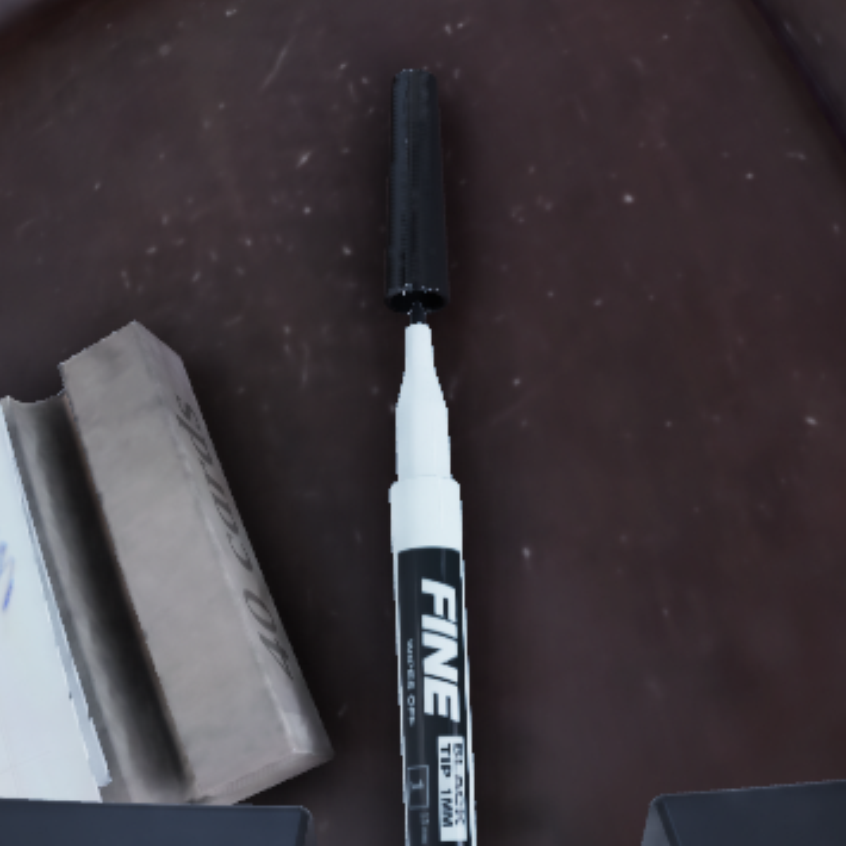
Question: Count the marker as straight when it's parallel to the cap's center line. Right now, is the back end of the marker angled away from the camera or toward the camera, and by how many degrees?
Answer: Toward the camera, 4.3 degrees
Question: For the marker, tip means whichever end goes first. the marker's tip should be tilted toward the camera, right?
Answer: yes
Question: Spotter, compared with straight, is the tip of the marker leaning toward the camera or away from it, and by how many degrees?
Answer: Away from the camera, 4.3°
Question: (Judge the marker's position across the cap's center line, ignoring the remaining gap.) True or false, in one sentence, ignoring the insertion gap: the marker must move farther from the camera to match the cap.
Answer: True, it must move farther from the camera.
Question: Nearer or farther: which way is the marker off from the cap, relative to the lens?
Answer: Nearer
